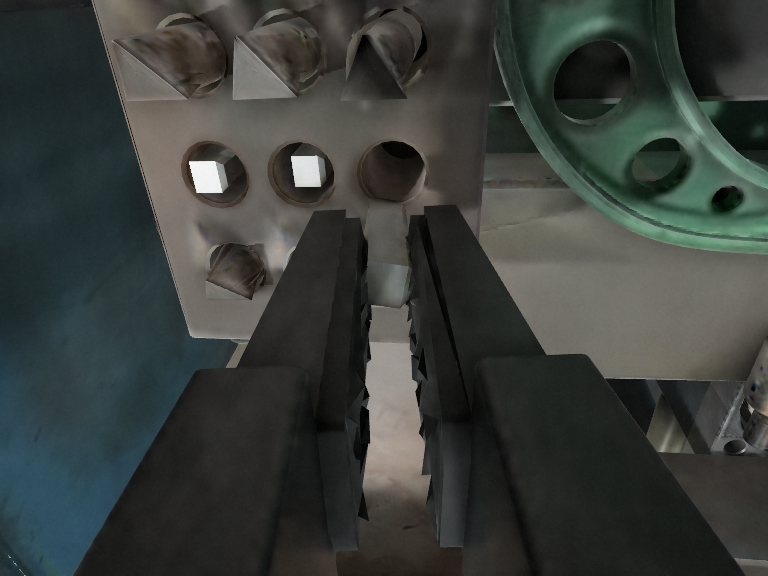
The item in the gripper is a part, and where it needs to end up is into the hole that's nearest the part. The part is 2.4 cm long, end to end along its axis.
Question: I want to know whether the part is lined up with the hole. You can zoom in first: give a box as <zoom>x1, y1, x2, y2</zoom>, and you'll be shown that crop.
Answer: <zoom>260, 90, 490, 320</zoom>
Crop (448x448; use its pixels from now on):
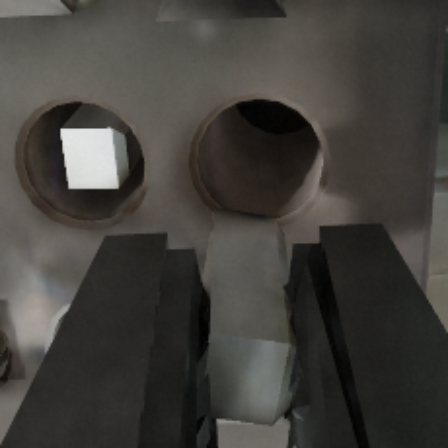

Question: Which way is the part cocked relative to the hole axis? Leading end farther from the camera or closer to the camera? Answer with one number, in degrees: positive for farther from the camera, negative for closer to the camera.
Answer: 4

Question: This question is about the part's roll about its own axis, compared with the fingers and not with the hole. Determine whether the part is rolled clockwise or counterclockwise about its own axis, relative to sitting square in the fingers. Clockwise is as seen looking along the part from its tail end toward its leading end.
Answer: Clockwise

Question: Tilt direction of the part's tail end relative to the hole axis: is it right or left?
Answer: Right

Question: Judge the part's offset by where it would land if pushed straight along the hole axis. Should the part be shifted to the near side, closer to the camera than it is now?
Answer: Yes

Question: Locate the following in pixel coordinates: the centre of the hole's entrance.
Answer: (259,163)

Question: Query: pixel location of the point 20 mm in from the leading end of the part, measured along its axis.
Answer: (248,355)

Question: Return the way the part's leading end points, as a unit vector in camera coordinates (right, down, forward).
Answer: [-0.01, -0.48, 0.87]

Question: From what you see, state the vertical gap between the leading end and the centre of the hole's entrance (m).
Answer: 0.0128 m

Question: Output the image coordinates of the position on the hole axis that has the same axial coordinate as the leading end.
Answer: (246,214)

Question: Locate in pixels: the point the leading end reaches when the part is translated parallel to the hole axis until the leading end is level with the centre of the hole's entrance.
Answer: (257,192)

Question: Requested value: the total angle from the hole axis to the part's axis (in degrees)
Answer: 7°

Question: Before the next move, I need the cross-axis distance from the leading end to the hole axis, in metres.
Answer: 0.0028 m
